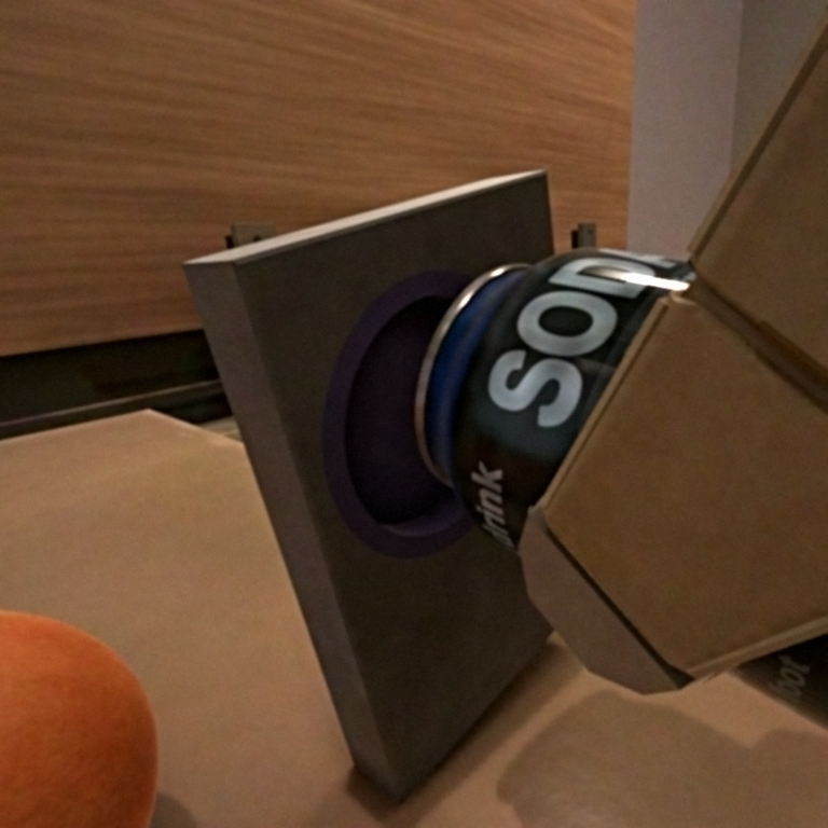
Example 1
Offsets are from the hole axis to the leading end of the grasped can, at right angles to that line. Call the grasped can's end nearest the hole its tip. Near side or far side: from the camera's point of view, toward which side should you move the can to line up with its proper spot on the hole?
Near side

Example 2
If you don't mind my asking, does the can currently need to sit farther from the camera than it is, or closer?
closer

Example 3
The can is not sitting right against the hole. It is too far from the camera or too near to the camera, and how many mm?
Too far from the camera, by 4.0 mm.

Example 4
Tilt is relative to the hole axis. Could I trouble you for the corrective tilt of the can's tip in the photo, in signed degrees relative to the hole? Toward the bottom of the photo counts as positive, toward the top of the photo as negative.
+9°

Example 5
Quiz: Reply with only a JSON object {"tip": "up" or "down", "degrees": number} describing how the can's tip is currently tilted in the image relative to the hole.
{"tip": "up", "degrees": 9}

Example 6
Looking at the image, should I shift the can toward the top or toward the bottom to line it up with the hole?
Shift it toward the bottom of the image.

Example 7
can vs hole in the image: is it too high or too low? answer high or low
high

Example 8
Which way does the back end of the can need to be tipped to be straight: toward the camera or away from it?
The back end needs to be tipped toward the camera.

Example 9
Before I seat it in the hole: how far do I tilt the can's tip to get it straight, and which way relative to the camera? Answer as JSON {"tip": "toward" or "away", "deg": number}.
{"tip": "away", "deg": 2}
